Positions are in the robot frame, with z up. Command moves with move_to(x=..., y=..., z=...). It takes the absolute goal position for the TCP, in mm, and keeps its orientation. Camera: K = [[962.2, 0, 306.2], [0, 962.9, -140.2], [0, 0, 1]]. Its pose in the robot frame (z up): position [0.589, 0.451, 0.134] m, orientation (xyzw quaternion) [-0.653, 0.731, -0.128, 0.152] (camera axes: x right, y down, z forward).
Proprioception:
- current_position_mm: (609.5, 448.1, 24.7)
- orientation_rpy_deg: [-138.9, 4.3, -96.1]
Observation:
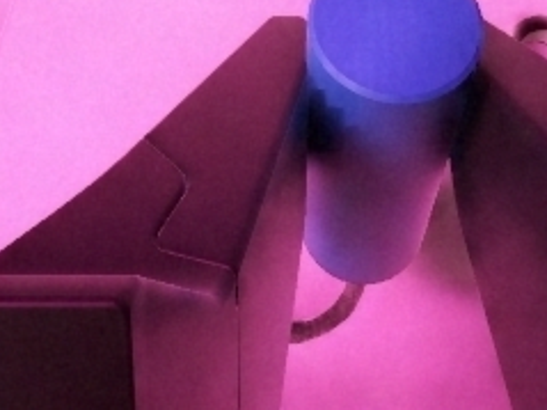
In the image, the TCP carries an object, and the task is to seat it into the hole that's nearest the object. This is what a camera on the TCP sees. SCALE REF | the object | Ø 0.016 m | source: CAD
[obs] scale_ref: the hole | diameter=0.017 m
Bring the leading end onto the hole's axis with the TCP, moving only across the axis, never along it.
move_to(x=606.1, y=458.8, z=24.7)
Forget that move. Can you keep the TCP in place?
move_to(x=609.5, y=448.1, z=24.7)
